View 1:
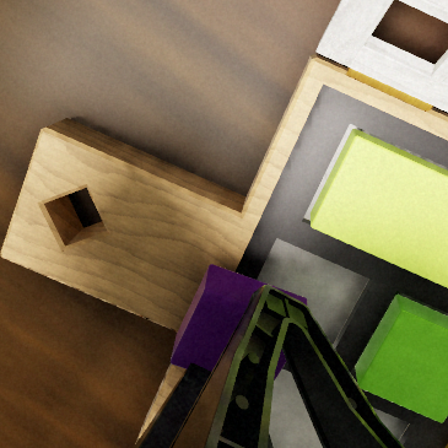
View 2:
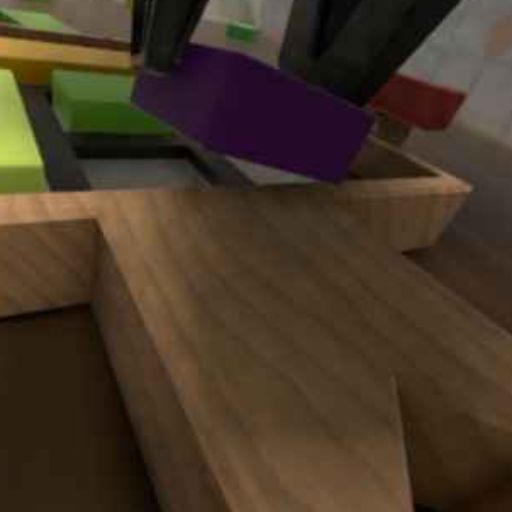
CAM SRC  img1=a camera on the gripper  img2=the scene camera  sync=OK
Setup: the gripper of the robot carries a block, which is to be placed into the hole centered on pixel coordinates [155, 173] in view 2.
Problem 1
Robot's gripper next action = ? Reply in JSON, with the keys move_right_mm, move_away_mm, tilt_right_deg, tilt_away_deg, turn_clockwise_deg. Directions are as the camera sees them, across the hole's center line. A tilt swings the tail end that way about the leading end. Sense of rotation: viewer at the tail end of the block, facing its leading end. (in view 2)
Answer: {"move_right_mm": -12.2, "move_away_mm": 11.4, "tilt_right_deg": -7, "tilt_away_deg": -12, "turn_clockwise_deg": 0}
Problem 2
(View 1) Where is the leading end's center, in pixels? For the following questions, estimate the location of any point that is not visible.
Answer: (240, 316)
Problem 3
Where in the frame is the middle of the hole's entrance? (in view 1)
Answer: (302, 302)
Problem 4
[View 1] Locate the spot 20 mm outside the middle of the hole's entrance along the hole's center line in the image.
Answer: (302, 337)
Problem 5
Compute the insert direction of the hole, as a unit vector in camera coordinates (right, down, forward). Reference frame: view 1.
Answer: [0.08, -0.29, 0.95]
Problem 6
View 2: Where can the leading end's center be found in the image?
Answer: (229, 143)
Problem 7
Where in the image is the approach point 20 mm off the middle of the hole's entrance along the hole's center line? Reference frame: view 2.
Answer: (172, 72)
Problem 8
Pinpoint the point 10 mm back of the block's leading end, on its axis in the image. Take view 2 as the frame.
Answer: (254, 80)
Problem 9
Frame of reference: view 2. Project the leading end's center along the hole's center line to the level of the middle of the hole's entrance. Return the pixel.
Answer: (209, 212)
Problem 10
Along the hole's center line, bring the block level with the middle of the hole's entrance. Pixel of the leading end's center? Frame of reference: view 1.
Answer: (244, 294)
